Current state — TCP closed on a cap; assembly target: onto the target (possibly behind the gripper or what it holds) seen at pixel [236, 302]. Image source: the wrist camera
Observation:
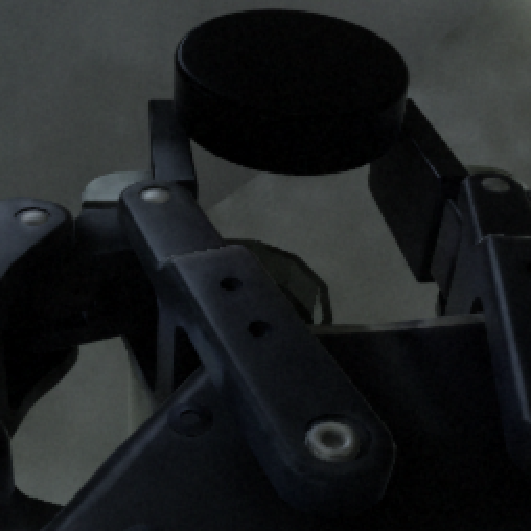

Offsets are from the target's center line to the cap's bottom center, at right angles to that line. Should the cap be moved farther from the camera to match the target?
No

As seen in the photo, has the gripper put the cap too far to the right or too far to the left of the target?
It has put it too far to the right.

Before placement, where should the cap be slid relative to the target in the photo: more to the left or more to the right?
It should be slid more to the left.

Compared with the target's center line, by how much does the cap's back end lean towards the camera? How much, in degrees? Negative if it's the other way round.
-1

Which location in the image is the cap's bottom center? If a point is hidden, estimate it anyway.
(287, 109)

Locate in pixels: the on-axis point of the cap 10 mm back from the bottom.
(292, 64)

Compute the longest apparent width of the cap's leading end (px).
228

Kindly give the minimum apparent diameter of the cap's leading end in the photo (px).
118

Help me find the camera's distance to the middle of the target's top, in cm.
16.7 cm

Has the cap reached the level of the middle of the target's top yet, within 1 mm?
no

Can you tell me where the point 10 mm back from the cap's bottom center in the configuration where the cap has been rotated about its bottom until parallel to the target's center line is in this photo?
(292, 65)

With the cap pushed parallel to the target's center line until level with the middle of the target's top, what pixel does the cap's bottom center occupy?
(273, 234)

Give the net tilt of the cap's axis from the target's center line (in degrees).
1
